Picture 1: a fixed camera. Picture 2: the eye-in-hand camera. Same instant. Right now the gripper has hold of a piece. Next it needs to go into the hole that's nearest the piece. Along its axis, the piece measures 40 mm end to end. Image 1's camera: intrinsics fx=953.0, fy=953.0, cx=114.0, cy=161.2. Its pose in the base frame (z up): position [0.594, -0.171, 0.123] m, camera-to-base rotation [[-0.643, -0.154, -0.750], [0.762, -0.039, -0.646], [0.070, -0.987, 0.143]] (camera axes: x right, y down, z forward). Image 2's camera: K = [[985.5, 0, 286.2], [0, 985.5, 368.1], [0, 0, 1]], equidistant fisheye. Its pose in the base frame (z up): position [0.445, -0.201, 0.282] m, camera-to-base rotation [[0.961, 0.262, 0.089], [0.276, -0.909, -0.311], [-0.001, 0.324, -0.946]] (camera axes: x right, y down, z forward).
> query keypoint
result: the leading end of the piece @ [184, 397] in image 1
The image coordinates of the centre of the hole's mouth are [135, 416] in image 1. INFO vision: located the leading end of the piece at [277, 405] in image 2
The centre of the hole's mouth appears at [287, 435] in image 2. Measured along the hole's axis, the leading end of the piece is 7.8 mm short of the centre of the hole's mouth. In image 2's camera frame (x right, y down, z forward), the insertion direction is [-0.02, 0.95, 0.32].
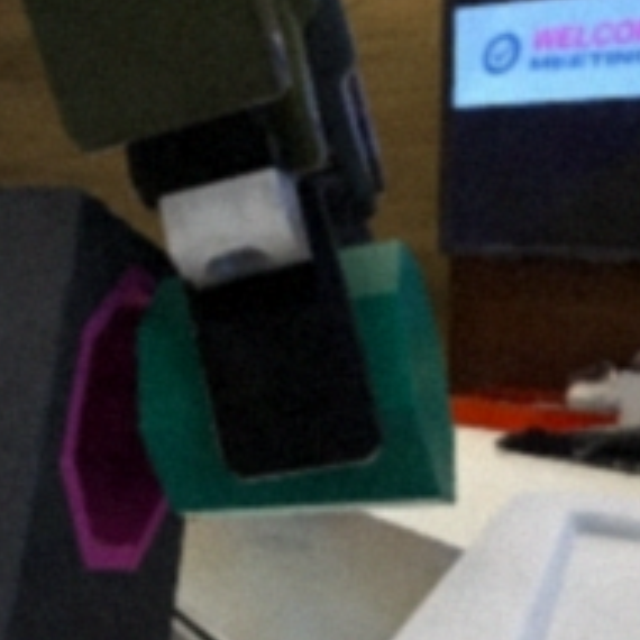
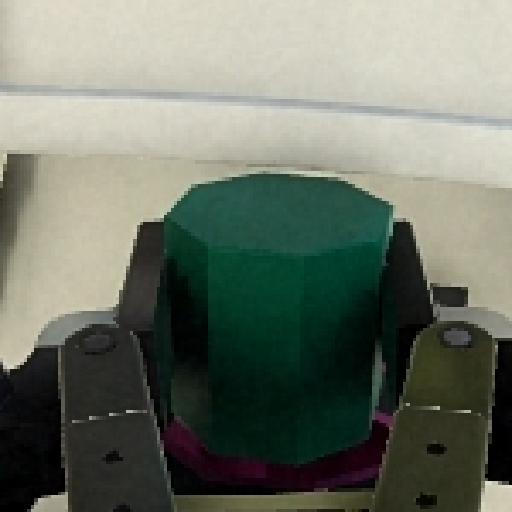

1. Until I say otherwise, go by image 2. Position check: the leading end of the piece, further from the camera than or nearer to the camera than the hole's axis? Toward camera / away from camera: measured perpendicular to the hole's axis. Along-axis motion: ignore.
nearer
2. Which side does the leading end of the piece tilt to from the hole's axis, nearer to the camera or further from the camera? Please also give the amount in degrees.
12° further
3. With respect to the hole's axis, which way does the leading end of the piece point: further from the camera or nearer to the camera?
further
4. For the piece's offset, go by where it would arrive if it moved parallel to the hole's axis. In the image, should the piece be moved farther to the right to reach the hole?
Yes
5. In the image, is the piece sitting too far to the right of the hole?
No
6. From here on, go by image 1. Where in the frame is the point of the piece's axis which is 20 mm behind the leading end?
[300, 384]
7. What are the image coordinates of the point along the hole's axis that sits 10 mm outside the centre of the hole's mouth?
[190, 423]
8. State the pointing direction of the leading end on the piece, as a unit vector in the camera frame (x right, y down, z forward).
[-0.90, 0.20, 0.40]
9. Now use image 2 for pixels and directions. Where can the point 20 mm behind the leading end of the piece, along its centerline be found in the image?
[279, 311]
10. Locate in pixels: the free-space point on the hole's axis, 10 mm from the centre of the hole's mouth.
[288, 387]
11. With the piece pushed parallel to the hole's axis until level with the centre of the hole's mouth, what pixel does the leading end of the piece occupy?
[276, 443]
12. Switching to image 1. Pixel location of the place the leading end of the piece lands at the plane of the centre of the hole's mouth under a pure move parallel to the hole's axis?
[141, 392]
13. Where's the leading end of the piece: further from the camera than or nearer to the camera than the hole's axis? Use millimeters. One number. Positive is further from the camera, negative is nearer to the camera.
1.6
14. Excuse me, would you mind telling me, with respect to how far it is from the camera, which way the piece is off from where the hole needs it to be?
Too far from the camera
